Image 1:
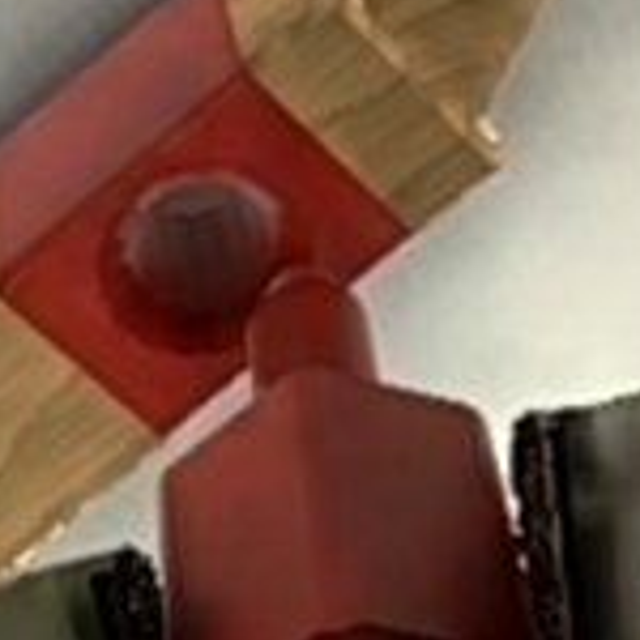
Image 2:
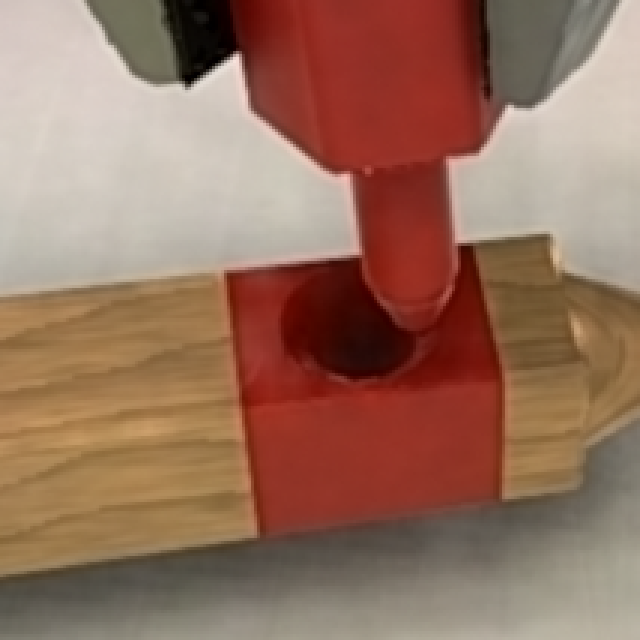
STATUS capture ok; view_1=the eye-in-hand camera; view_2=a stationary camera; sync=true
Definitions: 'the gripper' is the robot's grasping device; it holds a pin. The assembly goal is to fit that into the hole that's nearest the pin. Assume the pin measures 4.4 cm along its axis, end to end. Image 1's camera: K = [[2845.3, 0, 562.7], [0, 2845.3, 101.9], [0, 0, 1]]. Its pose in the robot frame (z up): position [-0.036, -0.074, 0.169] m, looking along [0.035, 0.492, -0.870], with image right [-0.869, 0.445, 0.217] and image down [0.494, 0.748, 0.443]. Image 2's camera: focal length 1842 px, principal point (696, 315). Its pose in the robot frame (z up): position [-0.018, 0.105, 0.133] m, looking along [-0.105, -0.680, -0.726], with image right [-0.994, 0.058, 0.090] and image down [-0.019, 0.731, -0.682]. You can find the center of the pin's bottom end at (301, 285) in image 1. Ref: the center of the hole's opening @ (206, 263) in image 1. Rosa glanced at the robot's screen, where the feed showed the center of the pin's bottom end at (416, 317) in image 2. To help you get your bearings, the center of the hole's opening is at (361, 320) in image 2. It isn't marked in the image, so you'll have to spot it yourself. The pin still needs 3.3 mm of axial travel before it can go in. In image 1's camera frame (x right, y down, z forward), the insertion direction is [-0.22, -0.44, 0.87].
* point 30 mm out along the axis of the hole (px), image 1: (272, 563)
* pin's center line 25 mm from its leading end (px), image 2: (385, 59)
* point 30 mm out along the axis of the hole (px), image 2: (342, 15)
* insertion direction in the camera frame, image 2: [-0.09, 0.68, 0.73]
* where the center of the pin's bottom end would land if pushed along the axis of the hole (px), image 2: (417, 346)
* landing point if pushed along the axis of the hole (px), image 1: (294, 257)

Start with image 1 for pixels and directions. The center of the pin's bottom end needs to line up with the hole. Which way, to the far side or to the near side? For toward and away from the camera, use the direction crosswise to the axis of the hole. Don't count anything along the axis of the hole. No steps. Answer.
near side

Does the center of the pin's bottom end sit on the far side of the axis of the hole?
yes

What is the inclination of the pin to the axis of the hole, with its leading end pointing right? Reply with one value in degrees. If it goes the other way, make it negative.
4

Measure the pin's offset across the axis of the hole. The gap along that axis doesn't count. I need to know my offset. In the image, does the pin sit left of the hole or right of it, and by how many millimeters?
Right of it, 5.0 mm
